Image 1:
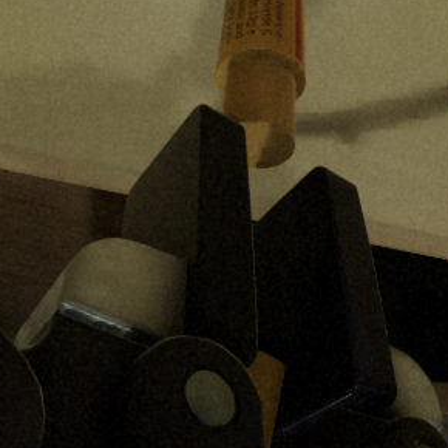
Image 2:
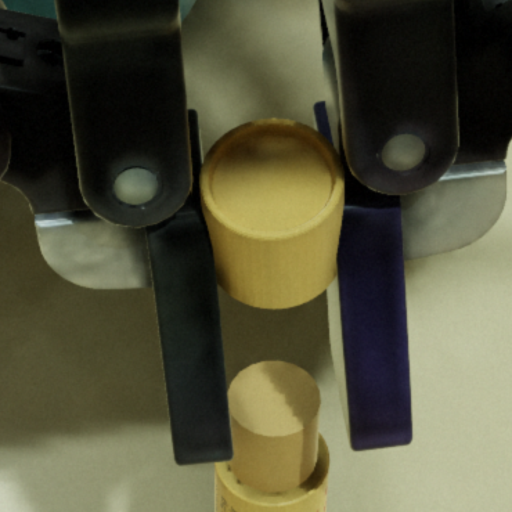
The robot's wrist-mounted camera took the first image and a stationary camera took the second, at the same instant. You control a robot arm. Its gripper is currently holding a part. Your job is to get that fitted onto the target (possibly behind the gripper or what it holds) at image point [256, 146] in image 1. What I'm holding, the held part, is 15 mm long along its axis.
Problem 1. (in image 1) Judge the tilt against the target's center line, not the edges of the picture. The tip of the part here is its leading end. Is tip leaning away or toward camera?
toward
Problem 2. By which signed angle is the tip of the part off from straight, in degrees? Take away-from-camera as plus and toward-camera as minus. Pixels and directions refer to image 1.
-4°
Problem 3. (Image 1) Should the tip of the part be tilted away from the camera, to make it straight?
Yes
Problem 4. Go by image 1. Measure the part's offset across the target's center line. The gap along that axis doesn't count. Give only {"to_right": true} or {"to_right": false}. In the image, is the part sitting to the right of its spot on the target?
{"to_right": false}
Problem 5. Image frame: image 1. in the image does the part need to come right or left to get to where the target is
right
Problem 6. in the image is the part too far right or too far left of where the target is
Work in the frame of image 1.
too far left
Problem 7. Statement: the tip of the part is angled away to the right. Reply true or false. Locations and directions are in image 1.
true
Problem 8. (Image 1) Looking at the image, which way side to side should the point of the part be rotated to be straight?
Left
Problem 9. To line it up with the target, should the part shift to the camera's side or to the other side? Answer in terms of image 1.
the camera's side
